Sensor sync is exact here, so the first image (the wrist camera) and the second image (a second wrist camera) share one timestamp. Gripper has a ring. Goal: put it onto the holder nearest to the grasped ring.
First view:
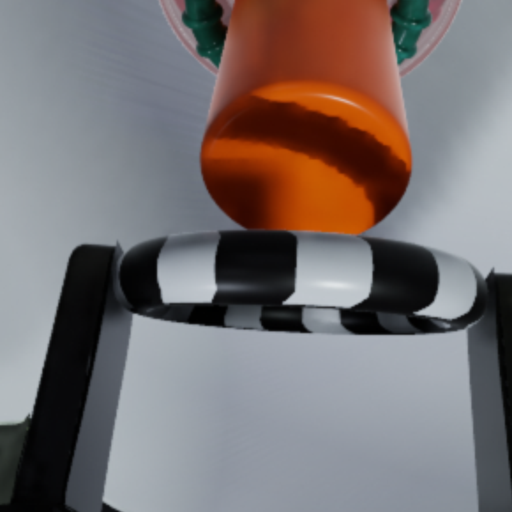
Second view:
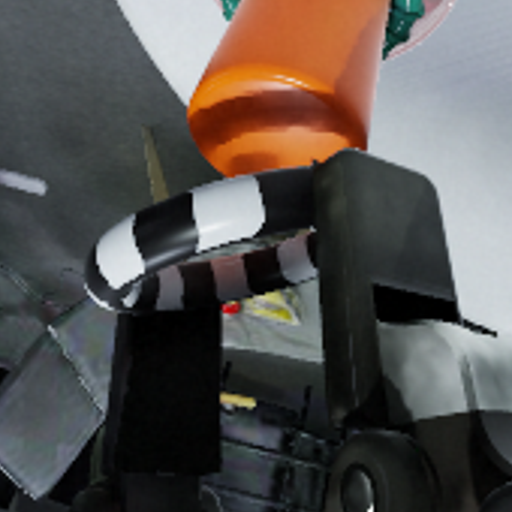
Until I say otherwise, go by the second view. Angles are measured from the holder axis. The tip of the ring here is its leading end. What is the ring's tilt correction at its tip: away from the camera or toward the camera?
The tip needs 16° away from the camera.

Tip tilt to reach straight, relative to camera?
16° away from the camera.

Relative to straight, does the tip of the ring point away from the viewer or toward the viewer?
toward

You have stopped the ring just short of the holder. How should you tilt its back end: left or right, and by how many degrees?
Left, 30°

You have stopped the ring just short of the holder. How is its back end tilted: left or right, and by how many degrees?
Right, 30°

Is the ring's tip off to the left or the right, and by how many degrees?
The left, 30°
